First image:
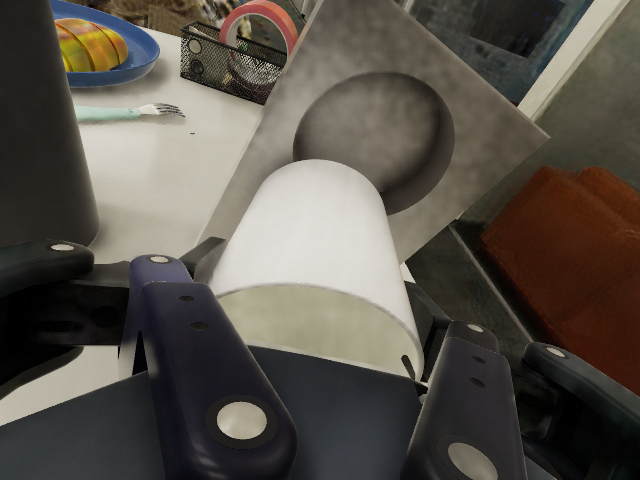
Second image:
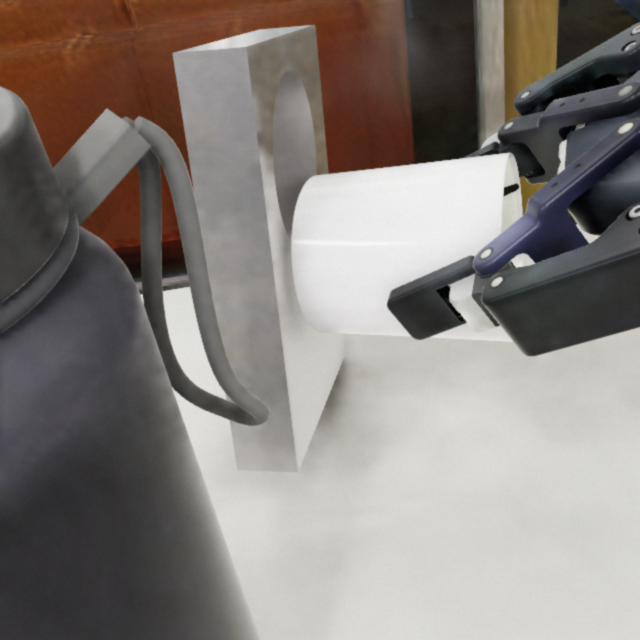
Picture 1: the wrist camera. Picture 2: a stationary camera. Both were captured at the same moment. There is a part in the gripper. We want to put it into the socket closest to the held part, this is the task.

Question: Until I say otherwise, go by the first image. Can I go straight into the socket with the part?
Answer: Not yet. Tilt the part's rear end 3° right and 6° to the far side, pivoting on its leading end. Move the part 28.0 mm right and 27.9 mm to the near side. Then slide it straight in.
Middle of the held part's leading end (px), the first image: [318, 220]
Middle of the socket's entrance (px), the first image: [372, 157]
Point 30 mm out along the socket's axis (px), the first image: [382, 196]
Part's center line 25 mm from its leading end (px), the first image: [314, 252]
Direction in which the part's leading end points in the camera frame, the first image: [0.07, -0.60, 0.79]
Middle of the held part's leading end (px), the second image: [319, 254]
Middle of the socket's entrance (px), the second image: [297, 159]
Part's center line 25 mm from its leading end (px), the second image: [377, 252]
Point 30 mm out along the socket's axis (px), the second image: [370, 156]
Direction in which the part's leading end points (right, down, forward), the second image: [-0.94, 0.00, 0.34]
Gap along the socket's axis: 6.3 mm
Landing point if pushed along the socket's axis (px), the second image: [304, 254]
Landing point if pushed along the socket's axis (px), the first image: [318, 213]

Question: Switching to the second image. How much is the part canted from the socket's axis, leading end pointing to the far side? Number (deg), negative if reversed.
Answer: 7

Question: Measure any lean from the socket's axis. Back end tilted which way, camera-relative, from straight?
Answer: Toward the camera.
